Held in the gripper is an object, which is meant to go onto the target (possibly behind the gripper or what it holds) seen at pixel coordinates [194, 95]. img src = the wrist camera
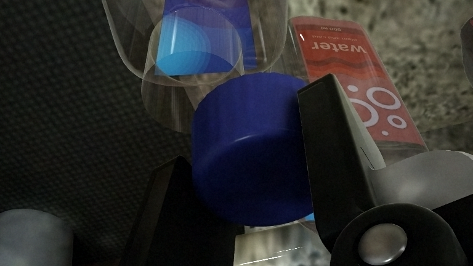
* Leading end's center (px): [260, 128]
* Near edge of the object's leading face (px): [261, 71]
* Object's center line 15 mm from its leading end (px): [267, 179]
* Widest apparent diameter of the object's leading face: 139 px
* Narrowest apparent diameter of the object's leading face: 101 px
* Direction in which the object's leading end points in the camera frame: [-0.06, -0.69, 0.72]
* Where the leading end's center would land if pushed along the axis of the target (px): [255, 93]
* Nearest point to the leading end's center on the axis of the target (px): [193, 130]

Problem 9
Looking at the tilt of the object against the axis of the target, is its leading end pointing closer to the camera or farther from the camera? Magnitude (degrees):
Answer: 0°

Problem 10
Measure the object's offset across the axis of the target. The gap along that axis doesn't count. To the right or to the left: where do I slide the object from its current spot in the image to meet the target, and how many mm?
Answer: To the left, 15.0 mm

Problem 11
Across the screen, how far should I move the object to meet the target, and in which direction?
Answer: 15.0 mm to the left
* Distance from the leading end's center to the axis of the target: 15.0 mm
